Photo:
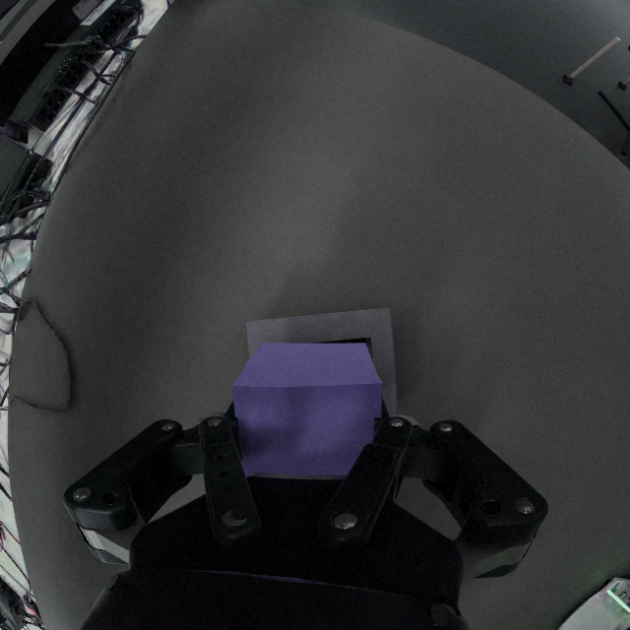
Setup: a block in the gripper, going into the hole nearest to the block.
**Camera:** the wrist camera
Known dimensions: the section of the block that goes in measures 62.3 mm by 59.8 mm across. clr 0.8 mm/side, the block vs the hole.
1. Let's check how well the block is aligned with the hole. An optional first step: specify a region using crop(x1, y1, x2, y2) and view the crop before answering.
crop(170, 250, 400, 480)
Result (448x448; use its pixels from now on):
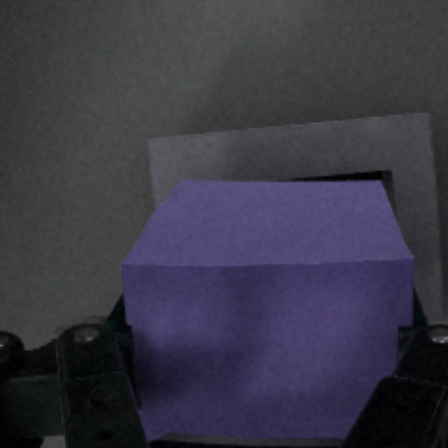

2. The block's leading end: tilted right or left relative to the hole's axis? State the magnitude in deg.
right, 1°

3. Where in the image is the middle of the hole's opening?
(307,266)

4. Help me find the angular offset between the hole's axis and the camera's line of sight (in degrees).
13°

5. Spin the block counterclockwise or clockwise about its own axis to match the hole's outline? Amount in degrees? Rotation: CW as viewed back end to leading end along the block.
counterclockwise, 5°

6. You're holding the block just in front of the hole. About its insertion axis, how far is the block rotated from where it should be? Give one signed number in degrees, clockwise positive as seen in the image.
+5°

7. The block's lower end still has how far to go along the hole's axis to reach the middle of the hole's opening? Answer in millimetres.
Can't tell exactly from nearly end-on: about 1 to 23 mm. A look from the side would settle it.

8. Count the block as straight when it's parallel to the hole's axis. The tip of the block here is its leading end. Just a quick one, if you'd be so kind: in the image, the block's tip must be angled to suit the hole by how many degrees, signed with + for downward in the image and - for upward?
+9°

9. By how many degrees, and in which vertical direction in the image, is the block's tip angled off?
9° up

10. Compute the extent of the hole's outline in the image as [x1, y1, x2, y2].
[205, 168, 408, 358]

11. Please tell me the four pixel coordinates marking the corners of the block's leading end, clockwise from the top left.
(179,179), (385,179), (377,353), (190,350)

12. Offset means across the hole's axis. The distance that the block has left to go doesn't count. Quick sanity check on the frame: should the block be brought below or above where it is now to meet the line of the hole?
Below

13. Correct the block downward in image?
Yes

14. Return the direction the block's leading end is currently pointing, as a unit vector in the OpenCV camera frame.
[0.05, -0.17, 0.98]

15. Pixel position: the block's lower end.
(282,271)

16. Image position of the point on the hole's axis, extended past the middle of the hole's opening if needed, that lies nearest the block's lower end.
(307,280)
